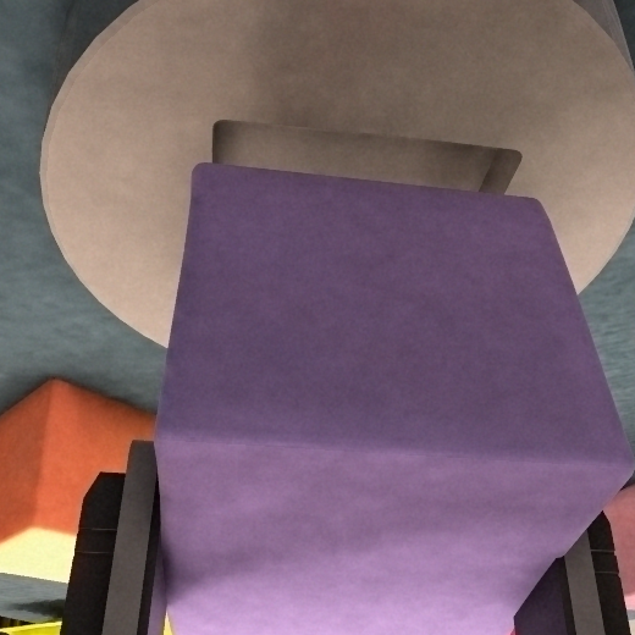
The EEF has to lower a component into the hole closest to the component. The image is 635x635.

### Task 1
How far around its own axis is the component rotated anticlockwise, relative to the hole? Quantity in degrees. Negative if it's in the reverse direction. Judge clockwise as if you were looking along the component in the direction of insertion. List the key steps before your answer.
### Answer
Across its leading end, its midline runs from (198, 301) to (490, 325)
Matched to the hole, that would run from (198, 298) to (489, 327)
So it's rolled about 1° anticlockwise
=> 1
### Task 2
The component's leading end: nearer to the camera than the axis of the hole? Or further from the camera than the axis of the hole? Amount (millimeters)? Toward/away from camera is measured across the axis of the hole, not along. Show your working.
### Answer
Leading end at (348, 313), hole at (346, 244)
Gap along the axis ≈ 31.8 mm
Pushed straight in, it lands at (342, 208)
Its miss has a component of 35.6 px nearer to the camera
Scale that way ≈ 2.69 px/mm
Offset = 35.6 / 2.69 = 13.2 mm
=> 13.2 mm nearer
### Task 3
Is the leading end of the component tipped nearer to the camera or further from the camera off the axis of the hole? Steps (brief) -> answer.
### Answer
If it were straight, the component would be seen about 55° from end-on
It's seen about 40° from end-on
Its rear end leans 55 - 40 = 15° nearer to the camera, so its leading end points further from the camera
=> further
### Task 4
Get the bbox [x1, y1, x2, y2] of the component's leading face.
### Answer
[193, 156, 542, 419]
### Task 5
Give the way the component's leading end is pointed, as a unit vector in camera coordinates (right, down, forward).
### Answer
[-0.03, -0.80, 0.60]
